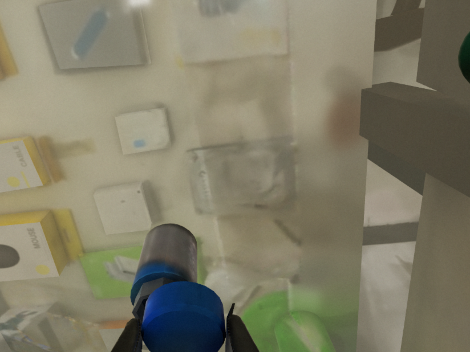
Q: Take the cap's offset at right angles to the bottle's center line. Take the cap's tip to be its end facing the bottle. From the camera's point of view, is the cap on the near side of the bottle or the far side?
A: The near side.
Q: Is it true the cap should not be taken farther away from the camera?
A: No
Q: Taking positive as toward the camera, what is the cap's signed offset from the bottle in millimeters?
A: +6.1 mm
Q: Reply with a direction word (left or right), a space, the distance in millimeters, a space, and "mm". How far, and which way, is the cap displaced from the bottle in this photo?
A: right 7.5 mm
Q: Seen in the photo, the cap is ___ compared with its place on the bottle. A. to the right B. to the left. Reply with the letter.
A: A
